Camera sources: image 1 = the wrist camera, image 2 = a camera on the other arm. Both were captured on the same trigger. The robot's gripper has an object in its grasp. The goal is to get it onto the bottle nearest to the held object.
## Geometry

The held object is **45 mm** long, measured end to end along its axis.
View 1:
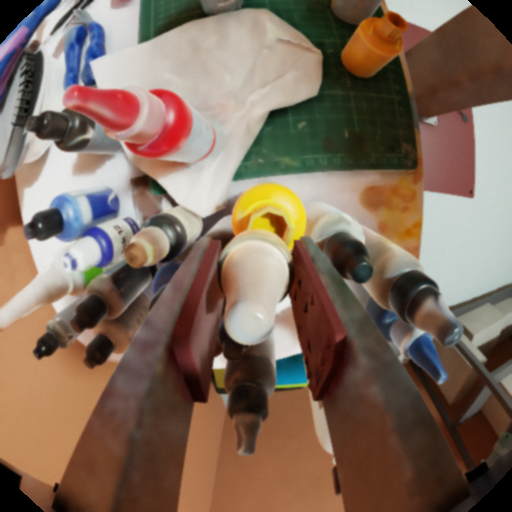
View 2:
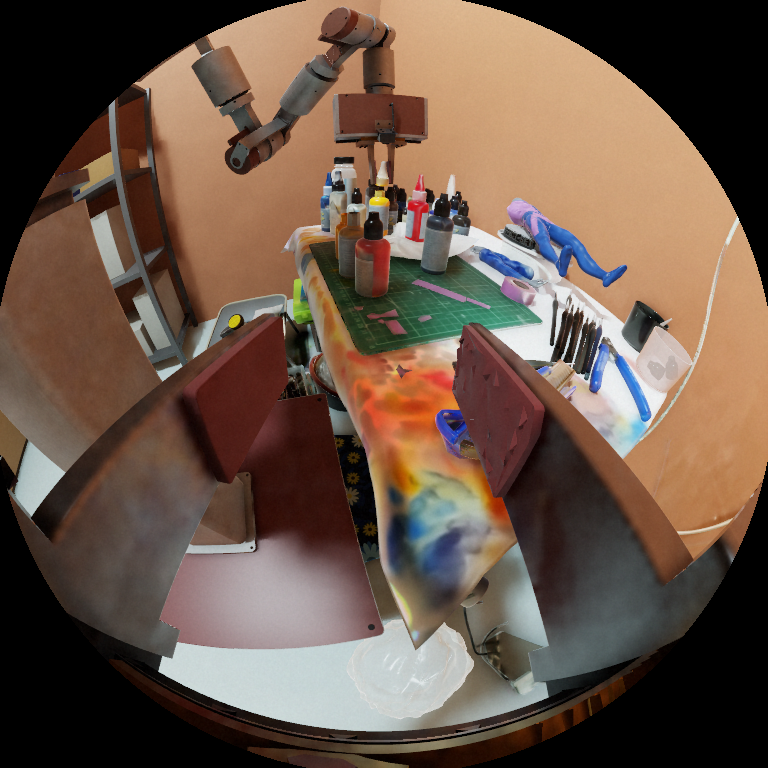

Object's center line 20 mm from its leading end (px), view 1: (254, 278)
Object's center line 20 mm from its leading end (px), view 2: (382, 174)
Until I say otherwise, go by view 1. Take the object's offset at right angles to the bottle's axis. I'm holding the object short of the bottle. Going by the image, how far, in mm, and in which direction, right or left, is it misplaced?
4.2 mm, left
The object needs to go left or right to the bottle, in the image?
Right
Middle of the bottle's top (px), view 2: (380, 190)
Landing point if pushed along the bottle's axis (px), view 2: (381, 190)
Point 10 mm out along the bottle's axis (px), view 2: (380, 185)
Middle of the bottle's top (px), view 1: (269, 231)
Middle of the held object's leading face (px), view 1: (256, 262)
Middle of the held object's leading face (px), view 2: (381, 184)
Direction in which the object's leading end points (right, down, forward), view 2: [-0.09, 0.55, 0.83]
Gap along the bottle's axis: 10.3 mm
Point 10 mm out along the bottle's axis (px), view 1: (270, 238)
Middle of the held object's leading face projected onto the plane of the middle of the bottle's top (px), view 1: (257, 252)
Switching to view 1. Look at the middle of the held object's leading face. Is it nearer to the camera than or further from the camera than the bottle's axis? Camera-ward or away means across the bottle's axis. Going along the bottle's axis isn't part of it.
Further
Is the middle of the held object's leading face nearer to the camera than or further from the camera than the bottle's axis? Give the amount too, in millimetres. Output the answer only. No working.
8.3 mm further
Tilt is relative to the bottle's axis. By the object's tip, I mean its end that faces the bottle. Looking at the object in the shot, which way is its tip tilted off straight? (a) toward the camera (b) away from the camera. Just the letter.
b
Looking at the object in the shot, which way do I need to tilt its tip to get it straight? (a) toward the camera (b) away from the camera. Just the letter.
a
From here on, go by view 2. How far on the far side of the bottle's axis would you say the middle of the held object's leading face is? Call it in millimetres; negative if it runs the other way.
9.0
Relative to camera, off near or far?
Far
